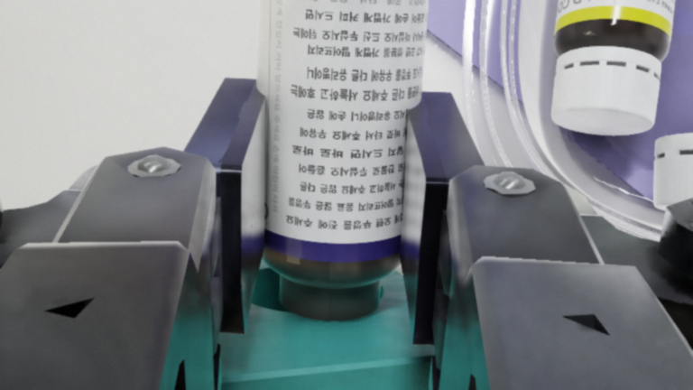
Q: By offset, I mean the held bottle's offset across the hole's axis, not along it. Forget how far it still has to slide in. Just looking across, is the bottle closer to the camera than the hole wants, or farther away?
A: closer
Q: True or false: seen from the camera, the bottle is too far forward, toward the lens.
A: True
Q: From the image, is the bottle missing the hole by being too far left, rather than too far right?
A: No
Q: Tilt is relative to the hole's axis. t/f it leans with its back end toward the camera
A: true
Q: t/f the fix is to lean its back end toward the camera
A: false
